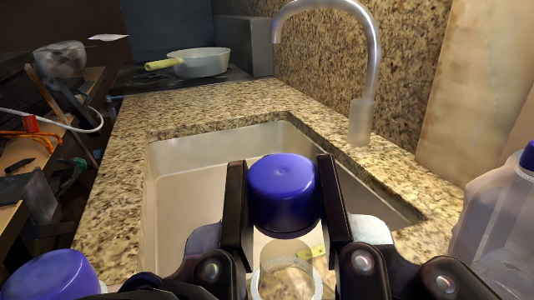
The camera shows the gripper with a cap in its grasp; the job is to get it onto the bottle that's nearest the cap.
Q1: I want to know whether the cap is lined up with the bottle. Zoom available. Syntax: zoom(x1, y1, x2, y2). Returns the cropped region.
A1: zoom(180, 90, 390, 300)
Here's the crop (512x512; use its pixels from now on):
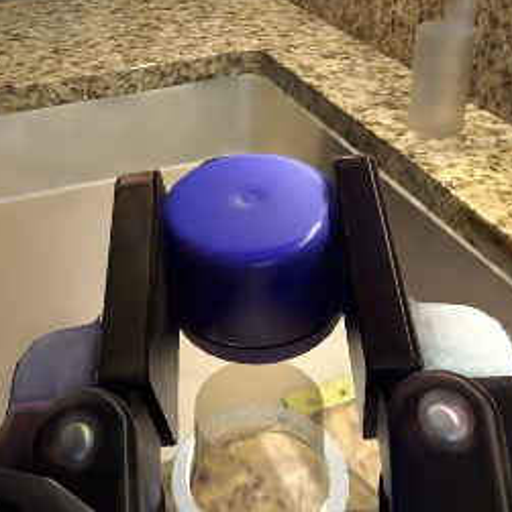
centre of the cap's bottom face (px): (258, 298)
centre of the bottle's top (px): (258, 404)
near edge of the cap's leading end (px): (259, 368)
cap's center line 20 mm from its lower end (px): (249, 206)
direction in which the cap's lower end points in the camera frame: [0.10, 0.84, 0.54]
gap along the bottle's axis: 0.0191 m
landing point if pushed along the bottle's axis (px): (258, 380)

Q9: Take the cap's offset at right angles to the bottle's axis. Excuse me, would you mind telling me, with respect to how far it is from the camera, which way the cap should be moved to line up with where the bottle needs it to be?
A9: Nearer the camera

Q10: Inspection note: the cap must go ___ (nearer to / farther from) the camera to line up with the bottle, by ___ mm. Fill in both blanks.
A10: Nearer to, 5.7 mm

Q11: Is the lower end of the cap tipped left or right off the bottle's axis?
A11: right

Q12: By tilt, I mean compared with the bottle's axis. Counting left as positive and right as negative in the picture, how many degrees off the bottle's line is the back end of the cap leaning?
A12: 3.5°

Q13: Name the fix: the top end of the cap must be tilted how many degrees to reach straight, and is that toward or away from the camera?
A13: 6.0 degrees away from the camera
